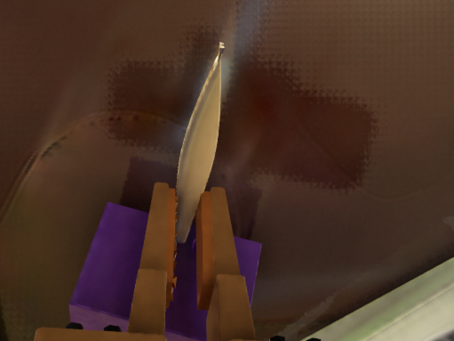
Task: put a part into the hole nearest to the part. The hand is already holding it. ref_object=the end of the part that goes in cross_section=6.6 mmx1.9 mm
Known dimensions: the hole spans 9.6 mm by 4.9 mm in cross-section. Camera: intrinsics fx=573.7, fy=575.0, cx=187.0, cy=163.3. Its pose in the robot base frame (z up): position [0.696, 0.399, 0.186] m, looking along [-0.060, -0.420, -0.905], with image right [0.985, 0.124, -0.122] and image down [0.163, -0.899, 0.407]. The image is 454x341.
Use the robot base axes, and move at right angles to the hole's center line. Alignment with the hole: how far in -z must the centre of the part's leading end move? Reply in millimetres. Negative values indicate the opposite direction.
1.6
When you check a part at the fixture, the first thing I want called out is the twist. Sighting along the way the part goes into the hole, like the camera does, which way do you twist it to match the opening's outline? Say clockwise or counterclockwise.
clockwise
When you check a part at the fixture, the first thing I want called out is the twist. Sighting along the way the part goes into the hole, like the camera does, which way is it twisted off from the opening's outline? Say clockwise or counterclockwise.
counterclockwise
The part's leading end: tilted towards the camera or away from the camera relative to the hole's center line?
Towards
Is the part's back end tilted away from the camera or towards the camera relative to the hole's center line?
Away
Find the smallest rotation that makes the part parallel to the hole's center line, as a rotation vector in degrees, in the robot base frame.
[18, -1, -1]
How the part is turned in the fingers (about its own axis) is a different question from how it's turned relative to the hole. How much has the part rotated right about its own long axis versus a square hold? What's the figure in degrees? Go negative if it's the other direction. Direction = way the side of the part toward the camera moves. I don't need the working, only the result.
-2
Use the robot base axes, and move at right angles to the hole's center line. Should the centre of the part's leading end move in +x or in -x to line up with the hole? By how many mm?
+x, 9.6 mm
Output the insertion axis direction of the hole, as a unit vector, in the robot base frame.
[-0.08, -0.87, -0.48]
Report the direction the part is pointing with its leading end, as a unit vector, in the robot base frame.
[-0.07, -0.98, -0.18]
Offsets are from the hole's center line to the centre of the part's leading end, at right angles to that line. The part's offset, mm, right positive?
-9.5 mm
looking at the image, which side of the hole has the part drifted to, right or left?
left
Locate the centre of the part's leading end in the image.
(178, 240)
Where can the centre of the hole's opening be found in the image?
(206, 247)
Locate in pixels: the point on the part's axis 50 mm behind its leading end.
(207, 108)
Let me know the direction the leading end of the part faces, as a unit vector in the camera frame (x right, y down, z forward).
[-0.17, 0.80, 0.58]
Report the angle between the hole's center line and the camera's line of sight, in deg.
29°
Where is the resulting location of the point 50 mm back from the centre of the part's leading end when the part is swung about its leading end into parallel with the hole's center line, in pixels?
(201, 147)
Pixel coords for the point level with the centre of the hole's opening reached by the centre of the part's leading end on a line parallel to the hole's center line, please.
(177, 245)
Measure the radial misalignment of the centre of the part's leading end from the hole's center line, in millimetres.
9.8 mm
